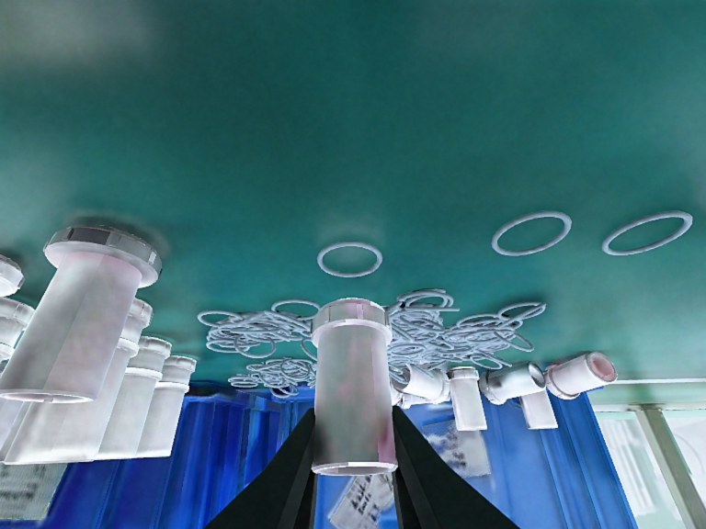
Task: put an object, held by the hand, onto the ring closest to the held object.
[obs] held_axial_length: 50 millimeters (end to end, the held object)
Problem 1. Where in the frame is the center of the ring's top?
(349, 262)

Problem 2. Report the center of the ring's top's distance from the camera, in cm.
11.4 cm

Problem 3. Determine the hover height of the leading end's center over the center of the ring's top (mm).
15

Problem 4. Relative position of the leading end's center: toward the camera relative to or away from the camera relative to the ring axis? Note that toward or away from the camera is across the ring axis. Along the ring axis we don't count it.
away

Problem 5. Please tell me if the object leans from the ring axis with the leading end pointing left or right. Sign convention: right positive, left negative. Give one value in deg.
0

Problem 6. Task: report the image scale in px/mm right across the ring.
2.7

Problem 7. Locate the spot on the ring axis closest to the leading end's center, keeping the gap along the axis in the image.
(350, 299)

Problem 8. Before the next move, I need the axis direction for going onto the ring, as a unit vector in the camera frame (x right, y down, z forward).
[-0.03, -0.86, 0.51]

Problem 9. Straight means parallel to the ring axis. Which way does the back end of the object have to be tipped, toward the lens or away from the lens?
Away from the lens

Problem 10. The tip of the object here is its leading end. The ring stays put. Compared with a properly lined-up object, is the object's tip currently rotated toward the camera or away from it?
The tip is rotated 9° away from the camera.

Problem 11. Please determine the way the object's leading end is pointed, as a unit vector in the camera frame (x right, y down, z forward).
[-0.02, -0.77, 0.64]

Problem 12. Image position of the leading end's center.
(351, 315)

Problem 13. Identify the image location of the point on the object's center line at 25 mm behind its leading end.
(352, 380)

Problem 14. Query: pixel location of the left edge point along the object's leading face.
(317, 316)

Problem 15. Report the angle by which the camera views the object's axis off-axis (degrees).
60
